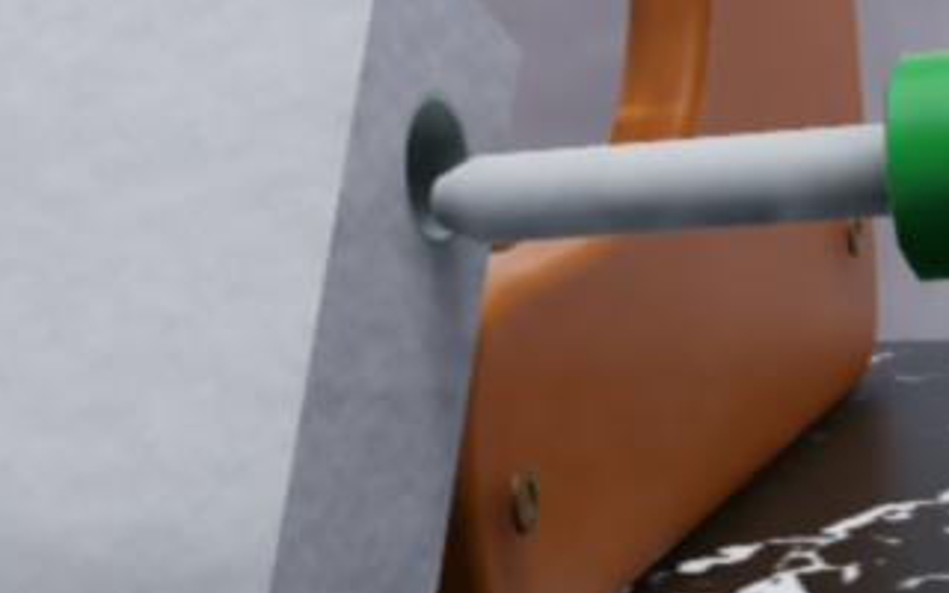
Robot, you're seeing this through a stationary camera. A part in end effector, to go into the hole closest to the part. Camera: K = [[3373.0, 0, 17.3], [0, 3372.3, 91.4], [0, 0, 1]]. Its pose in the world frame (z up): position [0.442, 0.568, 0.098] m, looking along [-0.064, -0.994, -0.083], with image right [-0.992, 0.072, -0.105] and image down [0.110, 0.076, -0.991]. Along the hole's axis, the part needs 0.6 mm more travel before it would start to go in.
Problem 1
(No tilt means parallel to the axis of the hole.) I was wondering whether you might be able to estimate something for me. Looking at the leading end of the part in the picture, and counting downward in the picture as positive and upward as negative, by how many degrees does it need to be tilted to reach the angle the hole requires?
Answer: -3°

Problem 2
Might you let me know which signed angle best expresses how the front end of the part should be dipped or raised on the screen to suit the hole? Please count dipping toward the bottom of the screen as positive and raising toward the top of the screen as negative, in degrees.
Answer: -3°
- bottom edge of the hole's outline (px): (439, 239)
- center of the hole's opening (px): (437, 169)

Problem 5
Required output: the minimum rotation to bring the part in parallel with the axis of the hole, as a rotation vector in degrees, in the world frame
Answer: [-1, -1, -7]

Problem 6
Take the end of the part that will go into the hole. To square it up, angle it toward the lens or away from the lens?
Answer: Away from the lens

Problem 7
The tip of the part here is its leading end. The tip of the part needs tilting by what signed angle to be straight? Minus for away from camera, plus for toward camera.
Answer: -7°

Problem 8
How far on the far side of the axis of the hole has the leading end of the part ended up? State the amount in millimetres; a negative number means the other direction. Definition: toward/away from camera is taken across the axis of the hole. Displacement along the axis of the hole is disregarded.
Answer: -1.2

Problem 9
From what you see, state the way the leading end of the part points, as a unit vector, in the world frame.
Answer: [0.87, -0.49, -0.03]
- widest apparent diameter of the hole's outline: 140 px
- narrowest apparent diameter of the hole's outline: 62 px
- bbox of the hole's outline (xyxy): [405, 99, 467, 239]
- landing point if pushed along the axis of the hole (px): (432, 203)
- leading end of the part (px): (438, 203)

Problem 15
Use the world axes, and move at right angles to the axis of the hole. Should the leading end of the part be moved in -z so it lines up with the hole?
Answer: no
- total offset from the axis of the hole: 3.4 mm
